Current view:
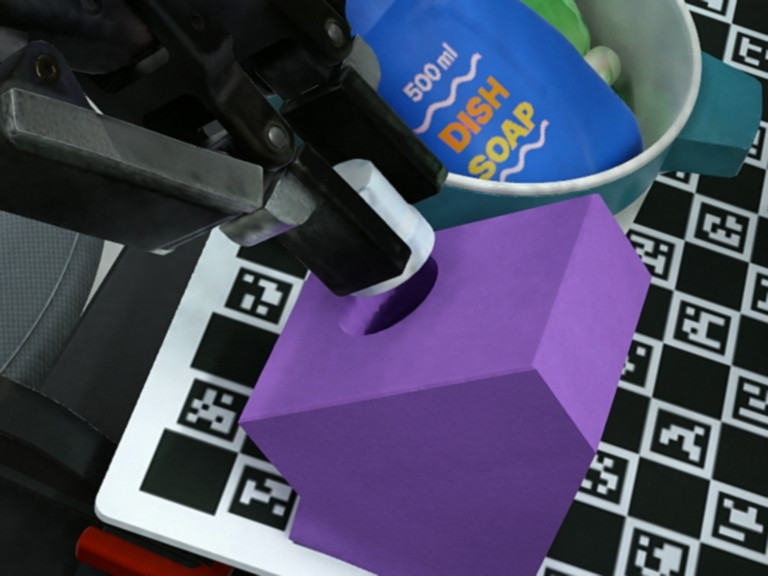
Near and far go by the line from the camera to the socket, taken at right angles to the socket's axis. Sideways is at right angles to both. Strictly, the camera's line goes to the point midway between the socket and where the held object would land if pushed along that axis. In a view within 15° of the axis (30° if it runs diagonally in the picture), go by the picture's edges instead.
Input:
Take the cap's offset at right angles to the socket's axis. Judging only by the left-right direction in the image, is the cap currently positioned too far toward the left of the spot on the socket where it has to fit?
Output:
No

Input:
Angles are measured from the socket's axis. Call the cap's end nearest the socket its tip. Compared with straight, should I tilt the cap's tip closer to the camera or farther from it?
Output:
Closer to the camera.
